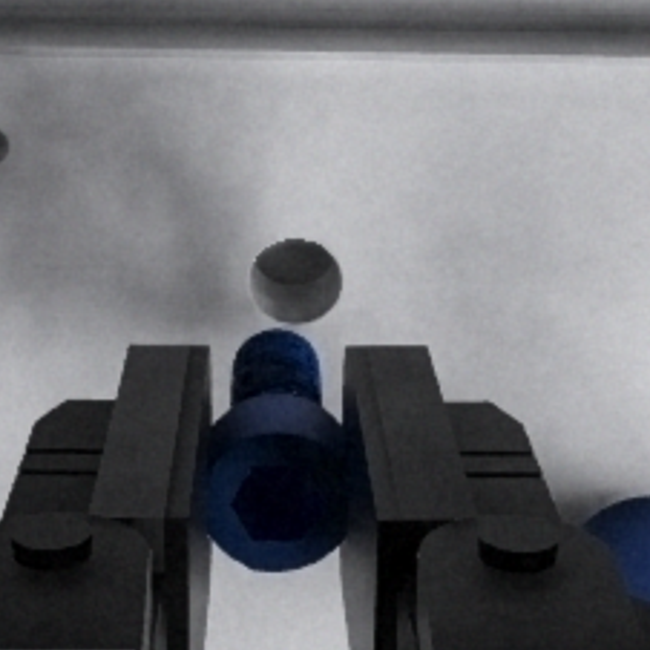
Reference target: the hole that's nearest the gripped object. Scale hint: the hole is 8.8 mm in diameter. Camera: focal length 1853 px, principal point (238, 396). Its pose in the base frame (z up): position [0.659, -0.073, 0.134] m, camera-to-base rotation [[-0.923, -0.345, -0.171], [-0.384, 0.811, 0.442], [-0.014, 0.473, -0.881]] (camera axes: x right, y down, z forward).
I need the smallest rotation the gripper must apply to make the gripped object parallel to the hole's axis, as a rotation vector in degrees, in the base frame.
[-4, -2, 0]

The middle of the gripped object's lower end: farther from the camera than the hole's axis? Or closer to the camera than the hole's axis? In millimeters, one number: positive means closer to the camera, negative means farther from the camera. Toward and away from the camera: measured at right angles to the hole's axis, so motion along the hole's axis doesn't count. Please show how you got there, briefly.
Leading end at (275, 368), hole at (295, 282)
Gap along the axis ≈ 8.6 mm
Pushed straight in, it lands at (275, 328)
Its miss has a component of 45.5 px farther from the camera
Scale that way ≈ 9.24 px/mm
Offset = 45.5 / 9.24 = 4.9 mm
So: -4.9

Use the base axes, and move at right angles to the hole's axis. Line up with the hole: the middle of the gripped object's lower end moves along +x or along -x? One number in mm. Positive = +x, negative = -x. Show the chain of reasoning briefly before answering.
Move right ≈ 2.0 mm, along [-0.91, -0.41, 0.00]
Move farther from the camera ≈ -4.9 mm, along [-0.41, 0.91, 0.00]
x: 2.0 × -0.91 + -4.9 × -0.41 = 0.2 mm
So: 0.2

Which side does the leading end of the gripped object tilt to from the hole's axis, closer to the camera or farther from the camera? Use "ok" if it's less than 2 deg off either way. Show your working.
Leading end at (275, 368)
20 mm back along its center line: (277, 460)
If it were straight, that would be at (276, 476)
The difference has a component of 16.3 px closer to the camera
At about 10.18 px/mm, that's 16.3 / 10.18 = 1.6 mm
Its rear end leans asin(1.6 / 20) = 5° that way, so its leading end points farther from the camera
So: Farther

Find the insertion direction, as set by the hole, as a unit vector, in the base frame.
[0.00, 0.00, -1.00]

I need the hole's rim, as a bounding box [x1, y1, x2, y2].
[249, 240, 340, 323]

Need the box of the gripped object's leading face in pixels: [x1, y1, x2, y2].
[231, 327, 320, 408]

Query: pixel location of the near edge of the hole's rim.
(294, 240)

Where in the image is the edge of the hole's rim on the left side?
(248, 283)

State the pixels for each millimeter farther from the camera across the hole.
9.4

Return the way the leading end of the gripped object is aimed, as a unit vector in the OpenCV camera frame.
[0.01, -0.40, 0.92]

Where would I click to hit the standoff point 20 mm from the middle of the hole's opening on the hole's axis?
(297, 377)
